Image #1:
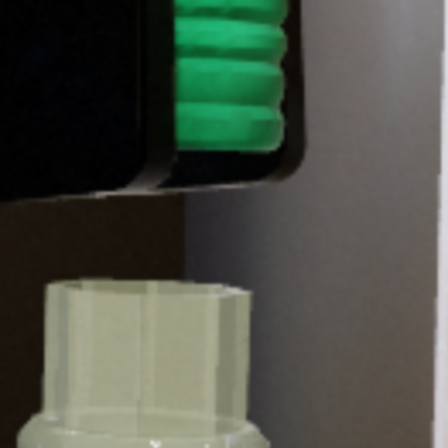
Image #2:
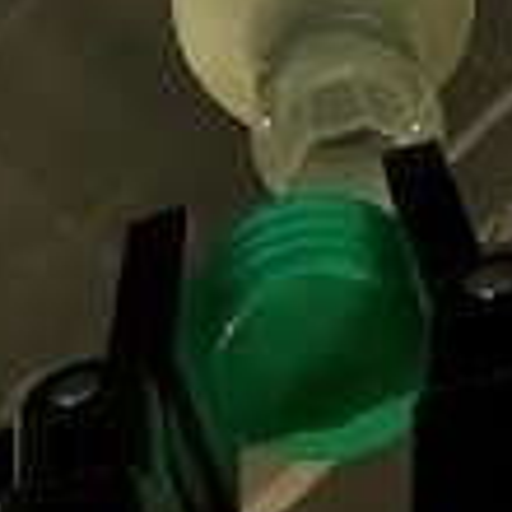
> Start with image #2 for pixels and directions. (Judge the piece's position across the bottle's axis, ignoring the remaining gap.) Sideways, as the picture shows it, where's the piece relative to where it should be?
Too far left
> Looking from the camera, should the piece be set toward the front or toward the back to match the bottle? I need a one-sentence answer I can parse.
It should be set toward the front.
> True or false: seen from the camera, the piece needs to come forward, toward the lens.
True
